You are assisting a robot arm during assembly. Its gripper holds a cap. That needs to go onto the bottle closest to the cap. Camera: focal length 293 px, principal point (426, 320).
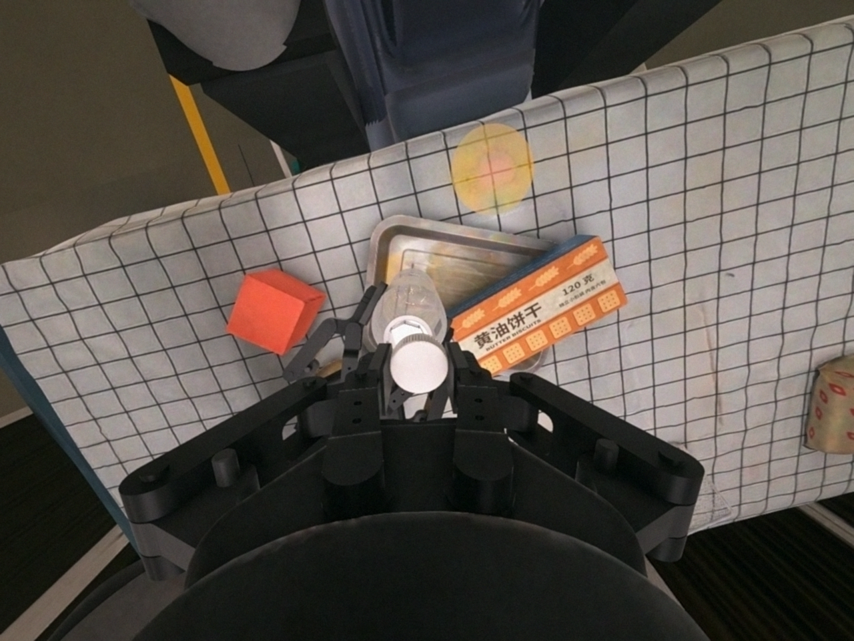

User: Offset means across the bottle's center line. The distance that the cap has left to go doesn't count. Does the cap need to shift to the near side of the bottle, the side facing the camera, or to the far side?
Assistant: near

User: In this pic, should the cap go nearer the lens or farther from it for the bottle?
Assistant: Nearer

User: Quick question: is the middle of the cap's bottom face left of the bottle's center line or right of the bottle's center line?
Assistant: Right

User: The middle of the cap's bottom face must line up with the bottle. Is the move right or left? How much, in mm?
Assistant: Left, 7.5 mm
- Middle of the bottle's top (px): (406, 344)
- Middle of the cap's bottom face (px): (419, 358)
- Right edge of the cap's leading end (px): (446, 359)
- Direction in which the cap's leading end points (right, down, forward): [-0.03, -0.26, 0.96]
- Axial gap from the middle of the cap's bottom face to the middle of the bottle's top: 13.6 mm
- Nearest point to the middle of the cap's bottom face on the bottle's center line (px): (405, 353)
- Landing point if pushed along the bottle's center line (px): (418, 349)
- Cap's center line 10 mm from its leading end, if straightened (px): (419, 366)
